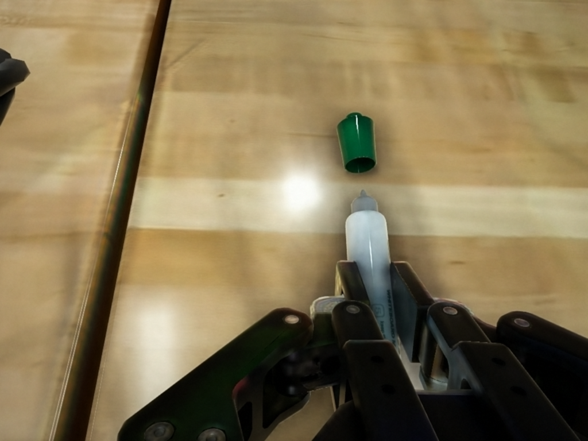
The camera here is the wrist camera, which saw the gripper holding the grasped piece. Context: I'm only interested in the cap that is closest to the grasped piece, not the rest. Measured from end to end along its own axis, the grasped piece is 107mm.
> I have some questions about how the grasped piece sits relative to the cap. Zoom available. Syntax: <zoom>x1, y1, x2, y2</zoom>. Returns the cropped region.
<zoom>280, 120, 460, 300</zoom>
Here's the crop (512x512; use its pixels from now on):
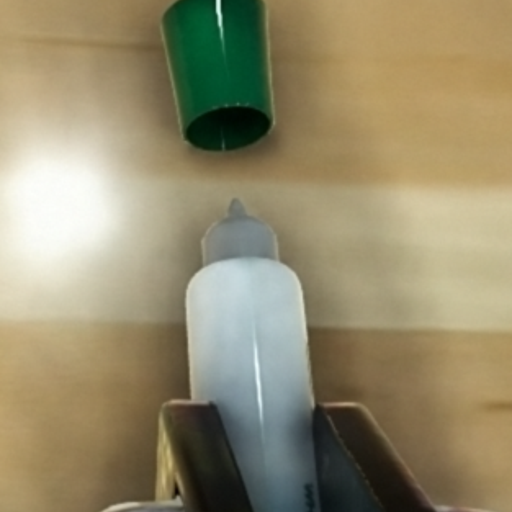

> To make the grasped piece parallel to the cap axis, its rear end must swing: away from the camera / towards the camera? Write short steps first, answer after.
If it were straight, the grasped piece would be seen about 63° from end-on
It's seen about 57° from end-on
Its rear end leans 63 - 57 = 6° towards the camera, so its leading end points away from the camera
Final answer: Away

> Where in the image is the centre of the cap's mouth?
(227, 128)

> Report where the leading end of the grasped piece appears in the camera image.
(235, 200)

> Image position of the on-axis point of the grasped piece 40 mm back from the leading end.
(254, 432)

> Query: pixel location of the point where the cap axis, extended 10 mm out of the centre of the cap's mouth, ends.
(234, 182)

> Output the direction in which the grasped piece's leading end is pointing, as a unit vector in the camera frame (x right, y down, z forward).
[0.01, -0.88, 0.48]

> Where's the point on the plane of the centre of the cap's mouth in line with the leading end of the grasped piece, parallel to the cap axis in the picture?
(227, 135)

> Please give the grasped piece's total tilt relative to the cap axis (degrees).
6°
